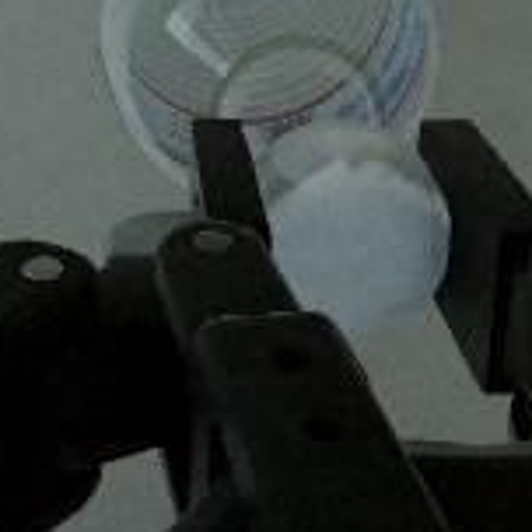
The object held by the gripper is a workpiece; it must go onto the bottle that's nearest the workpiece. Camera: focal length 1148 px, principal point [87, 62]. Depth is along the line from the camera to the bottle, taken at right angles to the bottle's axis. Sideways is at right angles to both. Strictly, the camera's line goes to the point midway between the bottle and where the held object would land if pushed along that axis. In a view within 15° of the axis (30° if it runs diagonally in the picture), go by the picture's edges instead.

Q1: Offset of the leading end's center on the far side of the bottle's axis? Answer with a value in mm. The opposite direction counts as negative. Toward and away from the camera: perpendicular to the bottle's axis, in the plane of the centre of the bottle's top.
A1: 7

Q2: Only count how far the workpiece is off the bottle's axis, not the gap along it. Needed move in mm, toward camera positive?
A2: 7 mm

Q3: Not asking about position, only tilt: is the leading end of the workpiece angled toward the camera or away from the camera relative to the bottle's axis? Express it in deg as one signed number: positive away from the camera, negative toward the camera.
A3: -1

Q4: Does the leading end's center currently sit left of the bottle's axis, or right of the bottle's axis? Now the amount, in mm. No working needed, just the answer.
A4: 0 mm
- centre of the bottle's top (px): [306, 146]
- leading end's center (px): [333, 211]
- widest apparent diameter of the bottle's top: 156 px
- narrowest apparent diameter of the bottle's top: 139 px
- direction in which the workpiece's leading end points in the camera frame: [0.02, -0.33, 0.94]
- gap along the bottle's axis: 9 mm
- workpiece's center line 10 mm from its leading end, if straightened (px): [346, 245]
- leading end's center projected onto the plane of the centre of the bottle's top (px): [323, 184]
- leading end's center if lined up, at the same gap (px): [315, 171]
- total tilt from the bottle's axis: 1°
